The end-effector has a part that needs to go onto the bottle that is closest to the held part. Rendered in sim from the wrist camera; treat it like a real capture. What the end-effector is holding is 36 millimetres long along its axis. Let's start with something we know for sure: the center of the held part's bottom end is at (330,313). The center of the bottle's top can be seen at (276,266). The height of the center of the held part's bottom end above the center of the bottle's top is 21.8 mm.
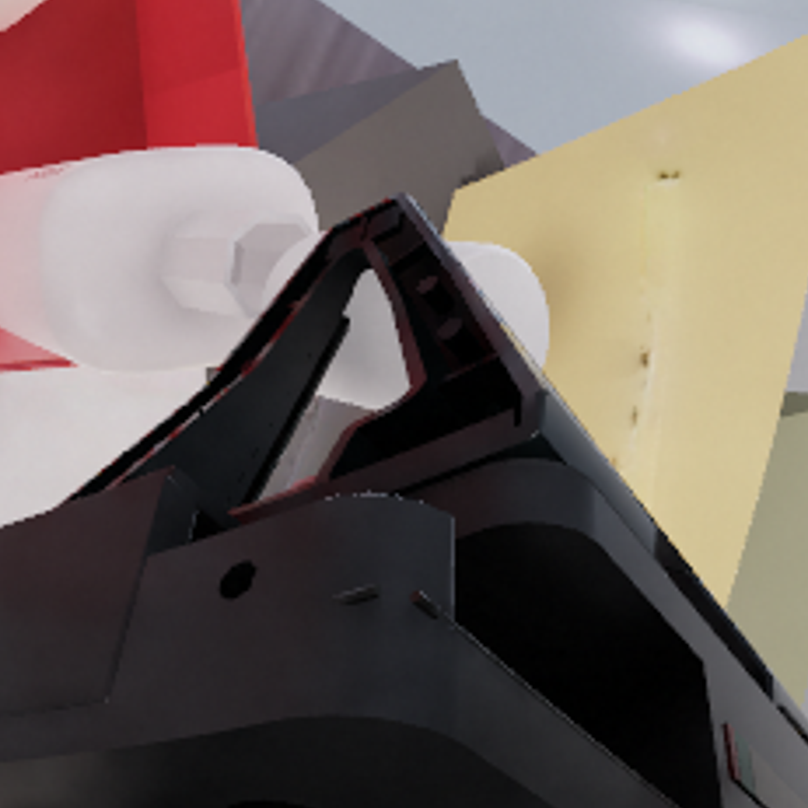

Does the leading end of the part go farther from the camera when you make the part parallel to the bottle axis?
yes
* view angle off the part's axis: 36°
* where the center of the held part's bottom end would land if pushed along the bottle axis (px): (268,304)
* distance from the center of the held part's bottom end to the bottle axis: 7 mm
